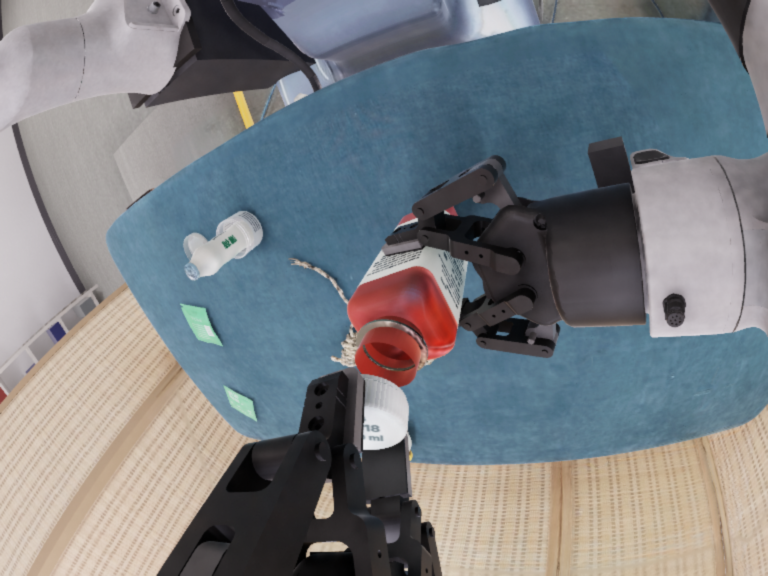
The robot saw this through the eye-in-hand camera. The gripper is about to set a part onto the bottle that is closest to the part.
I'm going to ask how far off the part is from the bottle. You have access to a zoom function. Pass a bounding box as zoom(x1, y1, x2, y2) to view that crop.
zoom(260, 190, 500, 430)
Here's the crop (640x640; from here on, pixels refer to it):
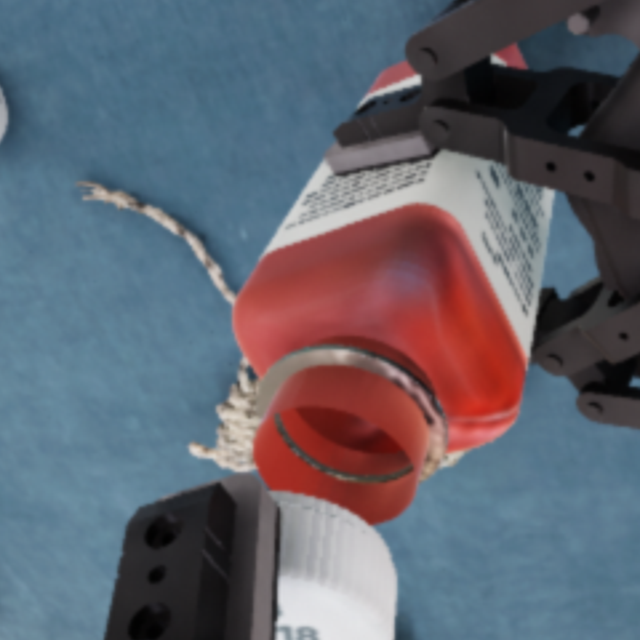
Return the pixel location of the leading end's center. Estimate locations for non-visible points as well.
[281, 559]
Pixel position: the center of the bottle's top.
[349, 427]
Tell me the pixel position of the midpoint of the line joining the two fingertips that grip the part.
[276, 606]
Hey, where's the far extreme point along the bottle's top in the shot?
[325, 486]
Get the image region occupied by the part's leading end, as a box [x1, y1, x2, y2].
[173, 488, 391, 617]
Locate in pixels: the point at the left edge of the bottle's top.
[257, 390]
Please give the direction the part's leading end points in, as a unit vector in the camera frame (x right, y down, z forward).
[0.08, -0.57, 0.82]
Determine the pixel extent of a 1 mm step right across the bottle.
4.6
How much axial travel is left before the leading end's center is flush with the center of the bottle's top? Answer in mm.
43 mm
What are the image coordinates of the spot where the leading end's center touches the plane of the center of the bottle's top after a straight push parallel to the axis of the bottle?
[346, 403]
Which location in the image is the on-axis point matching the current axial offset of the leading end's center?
[287, 582]
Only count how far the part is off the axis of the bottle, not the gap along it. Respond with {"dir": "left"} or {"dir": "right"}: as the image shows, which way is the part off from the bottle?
{"dir": "left"}
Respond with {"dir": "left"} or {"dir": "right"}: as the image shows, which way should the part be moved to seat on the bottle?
{"dir": "right"}
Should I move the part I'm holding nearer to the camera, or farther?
I should move it farther.
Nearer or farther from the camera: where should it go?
farther
